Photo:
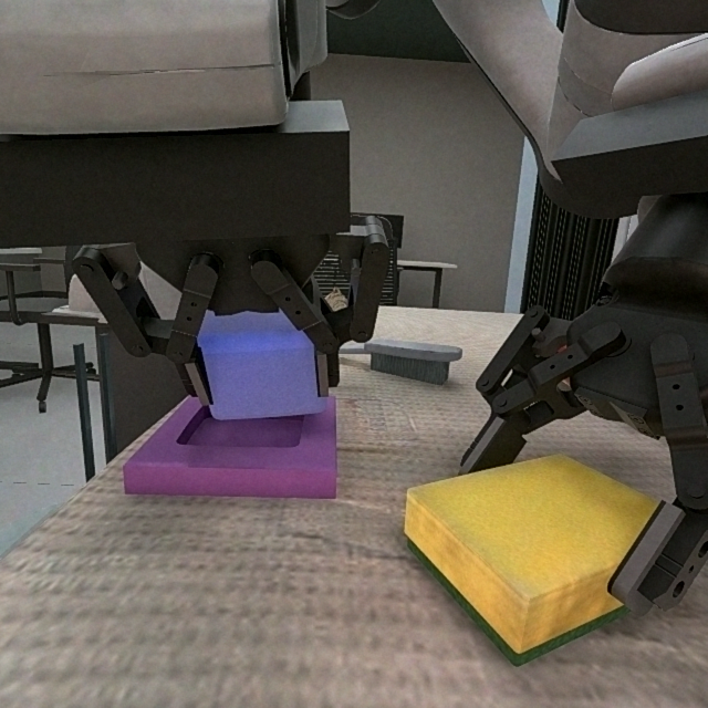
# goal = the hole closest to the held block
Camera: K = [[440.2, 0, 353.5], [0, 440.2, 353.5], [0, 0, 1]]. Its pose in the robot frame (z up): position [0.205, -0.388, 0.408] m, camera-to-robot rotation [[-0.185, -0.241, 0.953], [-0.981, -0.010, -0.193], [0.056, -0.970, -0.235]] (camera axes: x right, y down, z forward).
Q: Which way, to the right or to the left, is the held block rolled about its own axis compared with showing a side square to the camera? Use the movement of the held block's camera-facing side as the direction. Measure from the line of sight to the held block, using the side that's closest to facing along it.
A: left

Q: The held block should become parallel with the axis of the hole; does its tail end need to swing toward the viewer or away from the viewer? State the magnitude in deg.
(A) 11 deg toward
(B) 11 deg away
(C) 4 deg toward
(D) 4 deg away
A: B

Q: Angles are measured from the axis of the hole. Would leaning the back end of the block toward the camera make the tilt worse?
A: Yes

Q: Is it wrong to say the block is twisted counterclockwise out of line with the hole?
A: No

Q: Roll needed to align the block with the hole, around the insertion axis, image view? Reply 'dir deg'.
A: cw 2

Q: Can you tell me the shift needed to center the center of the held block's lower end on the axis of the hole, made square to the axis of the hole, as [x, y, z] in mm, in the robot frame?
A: [-10.4, 17.2, 0.0]

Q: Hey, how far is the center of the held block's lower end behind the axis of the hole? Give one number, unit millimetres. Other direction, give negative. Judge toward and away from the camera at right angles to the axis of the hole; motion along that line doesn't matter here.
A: 10.1

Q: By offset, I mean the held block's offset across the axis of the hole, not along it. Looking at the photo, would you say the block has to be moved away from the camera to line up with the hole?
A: No

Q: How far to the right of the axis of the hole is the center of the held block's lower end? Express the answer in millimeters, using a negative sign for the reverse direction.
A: 17.3

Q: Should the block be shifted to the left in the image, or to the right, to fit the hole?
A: It should be shifted to the left.

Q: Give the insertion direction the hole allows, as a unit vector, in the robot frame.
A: [0.00, 0.00, -1.00]

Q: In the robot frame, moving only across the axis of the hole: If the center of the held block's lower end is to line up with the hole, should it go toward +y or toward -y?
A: +y

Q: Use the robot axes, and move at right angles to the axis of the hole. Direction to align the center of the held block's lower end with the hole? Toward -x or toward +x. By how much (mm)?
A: 10.4 mm -x

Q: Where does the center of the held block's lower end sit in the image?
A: (273, 390)

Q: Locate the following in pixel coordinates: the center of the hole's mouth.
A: (246, 422)

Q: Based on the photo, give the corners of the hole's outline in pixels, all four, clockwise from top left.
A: (205, 401), (306, 405), (298, 448), (170, 444)

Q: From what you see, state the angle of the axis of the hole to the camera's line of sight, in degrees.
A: 67

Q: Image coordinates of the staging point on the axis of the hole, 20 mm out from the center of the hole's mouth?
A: (246, 393)

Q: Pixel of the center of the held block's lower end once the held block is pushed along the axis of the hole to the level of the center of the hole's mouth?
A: (273, 415)

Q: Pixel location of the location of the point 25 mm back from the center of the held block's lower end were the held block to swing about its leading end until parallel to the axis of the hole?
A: (274, 354)
